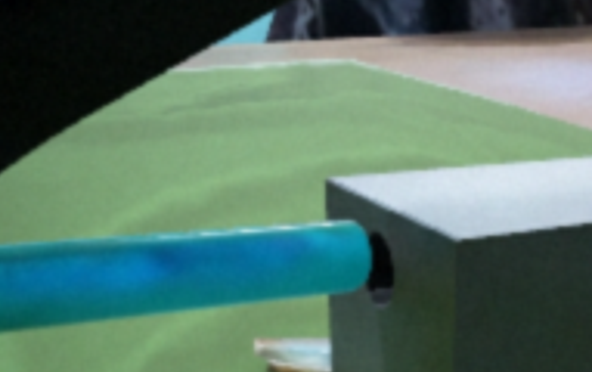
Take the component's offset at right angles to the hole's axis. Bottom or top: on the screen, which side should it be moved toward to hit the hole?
bottom
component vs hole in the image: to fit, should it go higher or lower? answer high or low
low
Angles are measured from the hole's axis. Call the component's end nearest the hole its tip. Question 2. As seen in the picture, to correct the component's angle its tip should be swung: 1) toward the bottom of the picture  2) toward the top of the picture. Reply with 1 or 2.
2
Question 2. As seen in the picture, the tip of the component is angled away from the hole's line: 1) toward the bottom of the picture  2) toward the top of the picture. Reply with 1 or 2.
1
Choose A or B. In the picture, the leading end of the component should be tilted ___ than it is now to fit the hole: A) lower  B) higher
B
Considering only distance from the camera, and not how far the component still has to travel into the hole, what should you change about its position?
Move it farther from the camera
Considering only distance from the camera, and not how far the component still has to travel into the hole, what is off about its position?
It is too close to the camera
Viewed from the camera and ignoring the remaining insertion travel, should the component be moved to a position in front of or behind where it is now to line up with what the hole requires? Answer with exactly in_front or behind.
behind
